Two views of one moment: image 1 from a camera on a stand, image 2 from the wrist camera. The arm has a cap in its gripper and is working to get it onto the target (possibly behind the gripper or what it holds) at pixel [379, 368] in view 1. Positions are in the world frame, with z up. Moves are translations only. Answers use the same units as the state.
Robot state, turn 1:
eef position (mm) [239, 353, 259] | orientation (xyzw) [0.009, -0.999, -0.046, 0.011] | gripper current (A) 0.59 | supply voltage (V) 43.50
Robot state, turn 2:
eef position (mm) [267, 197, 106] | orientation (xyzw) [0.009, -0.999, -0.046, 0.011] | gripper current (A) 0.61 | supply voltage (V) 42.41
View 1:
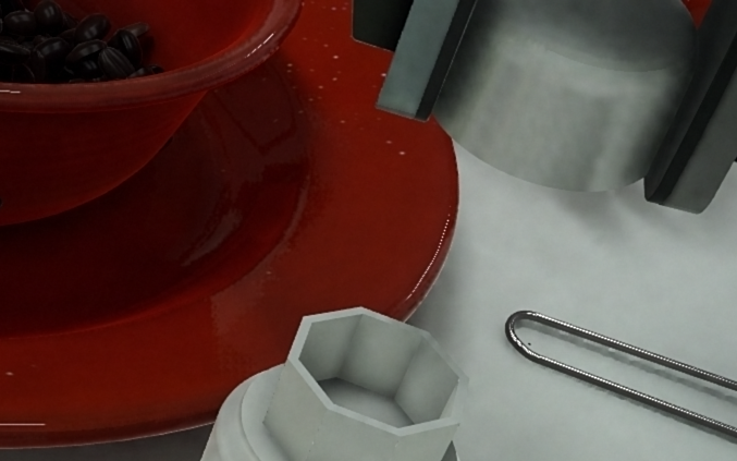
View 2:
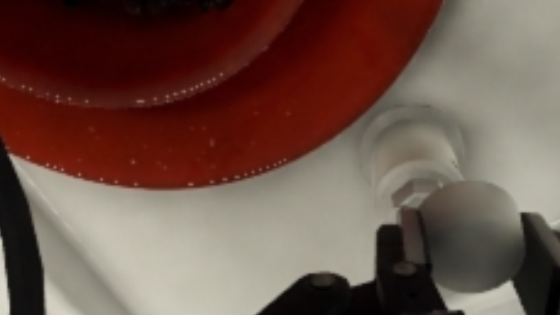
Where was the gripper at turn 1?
[239, 353, 259]

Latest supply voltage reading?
42.41 V

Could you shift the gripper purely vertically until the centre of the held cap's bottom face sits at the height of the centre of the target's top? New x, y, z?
[267, 197, 72]
